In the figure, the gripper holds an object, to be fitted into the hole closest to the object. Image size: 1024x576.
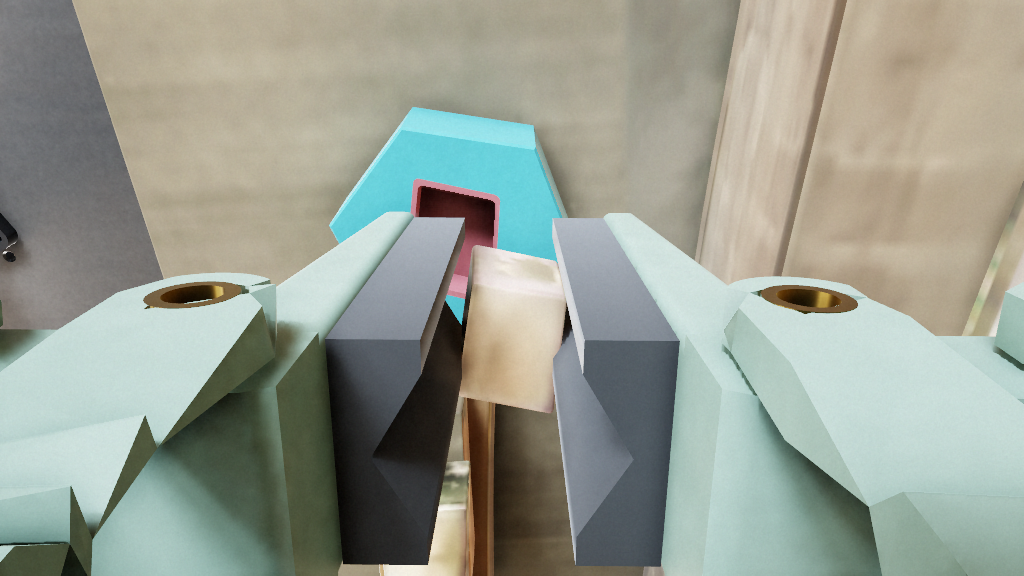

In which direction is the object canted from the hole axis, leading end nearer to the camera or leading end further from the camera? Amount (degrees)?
further, 0.5°

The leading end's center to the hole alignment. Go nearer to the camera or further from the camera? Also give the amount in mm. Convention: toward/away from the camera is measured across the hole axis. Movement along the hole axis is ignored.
further, 2.9 mm

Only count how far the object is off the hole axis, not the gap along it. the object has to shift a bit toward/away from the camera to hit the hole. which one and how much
away, 2.9 mm
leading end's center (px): [511, 309]
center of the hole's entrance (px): [455, 244]
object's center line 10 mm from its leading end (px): [511, 342]
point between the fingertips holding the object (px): [508, 290]
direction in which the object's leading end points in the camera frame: [0.01, -0.45, 0.89]
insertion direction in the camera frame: [0.00, -0.46, 0.89]
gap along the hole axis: 29.3 mm
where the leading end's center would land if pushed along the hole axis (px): [512, 236]
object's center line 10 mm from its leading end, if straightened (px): [511, 343]
